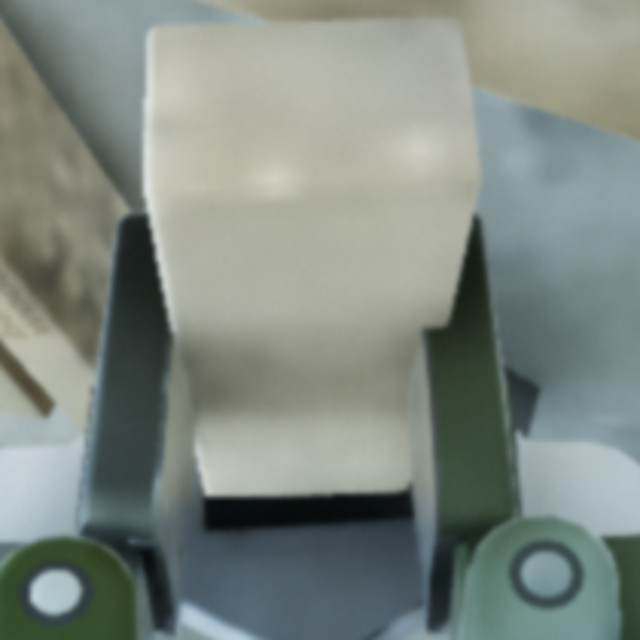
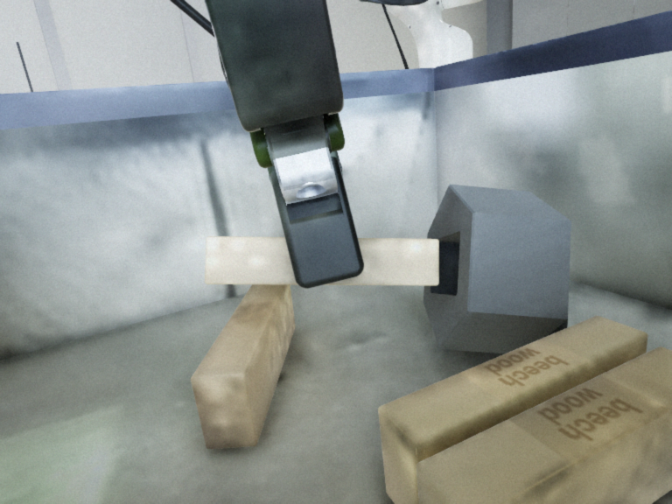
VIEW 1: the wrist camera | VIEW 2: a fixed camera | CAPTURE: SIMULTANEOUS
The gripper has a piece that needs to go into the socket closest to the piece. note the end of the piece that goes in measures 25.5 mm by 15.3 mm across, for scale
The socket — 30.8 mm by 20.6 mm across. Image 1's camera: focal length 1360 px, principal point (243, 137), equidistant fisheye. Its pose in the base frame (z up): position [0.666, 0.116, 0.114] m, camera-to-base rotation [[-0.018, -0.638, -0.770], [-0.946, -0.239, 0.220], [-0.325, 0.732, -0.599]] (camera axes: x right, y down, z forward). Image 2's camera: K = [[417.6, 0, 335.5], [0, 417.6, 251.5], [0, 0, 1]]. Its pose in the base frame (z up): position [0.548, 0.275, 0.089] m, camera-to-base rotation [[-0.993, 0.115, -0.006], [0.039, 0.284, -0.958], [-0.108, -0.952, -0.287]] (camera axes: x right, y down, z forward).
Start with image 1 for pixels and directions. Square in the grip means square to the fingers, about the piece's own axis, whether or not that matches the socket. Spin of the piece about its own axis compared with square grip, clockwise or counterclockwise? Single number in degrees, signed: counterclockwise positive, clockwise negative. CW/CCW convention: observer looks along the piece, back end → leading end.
1
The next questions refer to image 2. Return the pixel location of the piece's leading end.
(429, 262)
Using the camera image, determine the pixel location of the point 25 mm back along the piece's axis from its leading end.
(358, 261)
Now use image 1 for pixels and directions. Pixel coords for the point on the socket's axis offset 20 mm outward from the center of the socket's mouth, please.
(304, 400)
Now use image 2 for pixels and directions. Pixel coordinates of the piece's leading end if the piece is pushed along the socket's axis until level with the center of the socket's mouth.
(444, 264)
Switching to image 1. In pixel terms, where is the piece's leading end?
(304, 438)
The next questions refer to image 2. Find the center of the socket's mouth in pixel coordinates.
(443, 265)
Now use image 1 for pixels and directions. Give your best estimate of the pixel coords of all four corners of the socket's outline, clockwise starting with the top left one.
(185, 378), (420, 362), (434, 516), (190, 531)
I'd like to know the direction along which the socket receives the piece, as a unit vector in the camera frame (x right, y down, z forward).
[0.06, 0.47, 0.88]
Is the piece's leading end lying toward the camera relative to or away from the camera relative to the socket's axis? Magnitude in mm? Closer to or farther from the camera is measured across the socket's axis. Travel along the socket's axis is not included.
0.4 mm toward
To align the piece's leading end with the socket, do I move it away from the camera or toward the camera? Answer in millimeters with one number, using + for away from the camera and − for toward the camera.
0.4
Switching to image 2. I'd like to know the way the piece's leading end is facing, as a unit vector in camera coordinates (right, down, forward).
[1.00, 0.02, 0.04]
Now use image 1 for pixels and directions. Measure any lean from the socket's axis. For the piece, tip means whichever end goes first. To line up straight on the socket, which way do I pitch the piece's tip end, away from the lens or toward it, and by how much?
Away from the lens, 4°
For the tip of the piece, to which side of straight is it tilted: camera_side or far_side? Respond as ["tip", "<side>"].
["tip", "camera_side"]
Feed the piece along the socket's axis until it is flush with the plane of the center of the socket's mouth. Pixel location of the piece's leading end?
(305, 449)
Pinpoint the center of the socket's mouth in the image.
(307, 446)
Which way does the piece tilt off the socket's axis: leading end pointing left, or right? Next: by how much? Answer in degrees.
0 deg
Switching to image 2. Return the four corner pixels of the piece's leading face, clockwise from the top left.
(420, 243), (439, 238), (439, 285), (420, 283)
